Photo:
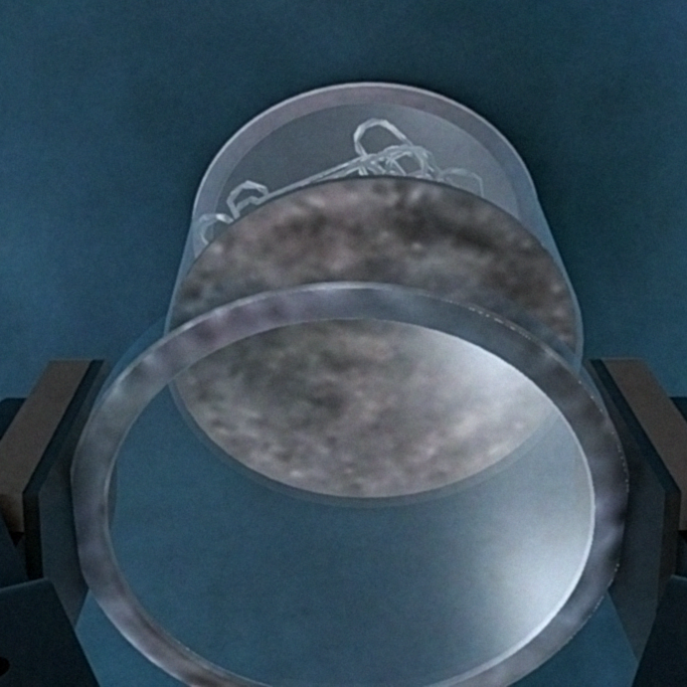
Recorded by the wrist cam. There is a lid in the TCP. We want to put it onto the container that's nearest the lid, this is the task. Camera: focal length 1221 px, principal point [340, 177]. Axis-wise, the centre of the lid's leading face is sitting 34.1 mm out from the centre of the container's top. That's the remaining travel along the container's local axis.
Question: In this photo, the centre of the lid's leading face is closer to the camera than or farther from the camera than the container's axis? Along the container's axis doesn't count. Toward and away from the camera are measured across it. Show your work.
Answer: Leading end at [348, 490], container at [372, 351]
Gap along the axis ≈ 34.1 mm
Pushed straight on, it lands at [343, 305]
Its miss has a component of 47.4 px closer to the camera
Scale that way ≈ 5.71 px/mm
Offset = 47.4 / 5.71 = 8.3 mm
=> closer

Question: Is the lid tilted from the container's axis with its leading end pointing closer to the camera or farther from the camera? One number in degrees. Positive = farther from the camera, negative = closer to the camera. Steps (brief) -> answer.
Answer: If it were straight, the lid would be seen about 46° from end-on
It's seen about 40° from end-on
Its back end leans 46 - 40 = 6° closer to the camera, so its leading end points farther from the camera
=> +6

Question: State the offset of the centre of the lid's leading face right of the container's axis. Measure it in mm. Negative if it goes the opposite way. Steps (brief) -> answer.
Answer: Leading end at [348, 490], container at [372, 351]
Gap along the axis ≈ 34.1 mm
Pushed straight on, it lands at [343, 305]
Its miss has a component of 27.4 px left
Scale that way ≈ 7.24 px/mm
Offset = 27.4 / 7.24 = 3.8 mm
=> -3.8

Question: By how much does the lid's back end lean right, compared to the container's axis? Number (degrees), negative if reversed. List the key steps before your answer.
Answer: Leading end at [348, 490]
10 mm back along its center line: [349, 553]
If it were straight, that would be at [350, 560]
The difference has a component of 1.1 px left
At about 9.49 px/mm, that's 1.1 / 9.49 = 0.1 mm
Its back end leans asin(0.1 / 10) = 1° that way, so its leading end points right
=> -1
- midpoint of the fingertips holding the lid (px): [346, 436]
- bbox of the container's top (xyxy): [163, 172, 582, 501]
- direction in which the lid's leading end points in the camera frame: [0.00, -0.43, 0.90]
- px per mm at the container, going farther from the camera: 5.6
